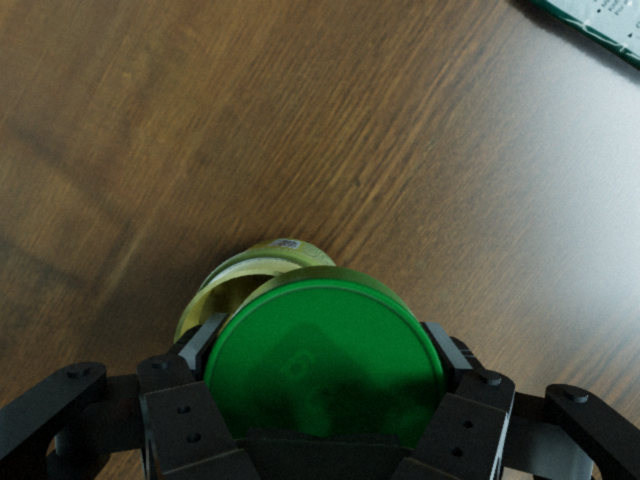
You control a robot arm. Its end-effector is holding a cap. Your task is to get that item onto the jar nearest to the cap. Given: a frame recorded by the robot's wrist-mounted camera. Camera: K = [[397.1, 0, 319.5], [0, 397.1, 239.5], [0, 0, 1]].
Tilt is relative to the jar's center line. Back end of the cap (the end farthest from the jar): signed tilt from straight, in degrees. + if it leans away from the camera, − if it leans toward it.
-4°

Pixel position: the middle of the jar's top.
[260, 356]

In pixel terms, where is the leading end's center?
[323, 369]

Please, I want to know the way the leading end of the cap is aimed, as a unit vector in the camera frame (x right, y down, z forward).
[0.02, -0.06, 1.00]

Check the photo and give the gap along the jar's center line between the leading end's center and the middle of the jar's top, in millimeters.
7.3

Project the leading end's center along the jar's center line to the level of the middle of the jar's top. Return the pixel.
[324, 359]
